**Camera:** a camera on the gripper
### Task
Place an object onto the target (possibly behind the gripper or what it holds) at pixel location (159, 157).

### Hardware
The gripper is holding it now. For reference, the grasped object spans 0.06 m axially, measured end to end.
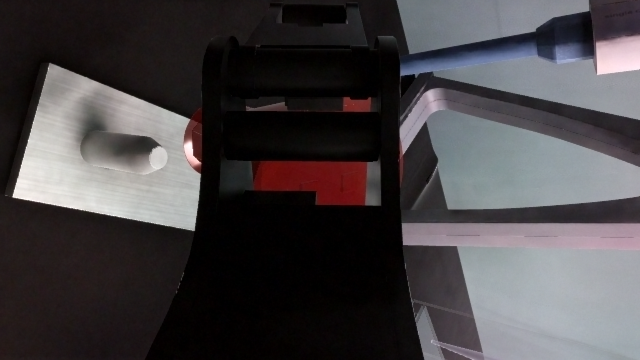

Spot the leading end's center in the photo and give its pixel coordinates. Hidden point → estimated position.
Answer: [219, 139]

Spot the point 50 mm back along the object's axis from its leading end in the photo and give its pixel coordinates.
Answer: [311, 179]

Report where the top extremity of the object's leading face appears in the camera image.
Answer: [228, 100]

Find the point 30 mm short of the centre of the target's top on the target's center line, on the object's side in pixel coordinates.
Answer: [218, 166]

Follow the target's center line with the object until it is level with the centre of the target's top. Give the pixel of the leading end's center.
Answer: [170, 133]

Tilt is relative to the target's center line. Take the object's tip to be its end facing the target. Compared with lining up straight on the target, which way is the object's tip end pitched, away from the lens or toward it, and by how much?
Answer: Away from the lens, 13°

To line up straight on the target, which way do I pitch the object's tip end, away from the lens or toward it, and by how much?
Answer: Toward the lens, 13°

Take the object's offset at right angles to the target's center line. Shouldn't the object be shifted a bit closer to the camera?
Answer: Yes

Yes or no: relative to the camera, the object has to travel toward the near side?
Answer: Yes

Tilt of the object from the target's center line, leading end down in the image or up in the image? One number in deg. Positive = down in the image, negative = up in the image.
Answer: -10

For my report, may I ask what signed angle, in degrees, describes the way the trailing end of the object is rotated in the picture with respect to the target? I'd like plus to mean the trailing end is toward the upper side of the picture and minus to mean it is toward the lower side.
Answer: -10°
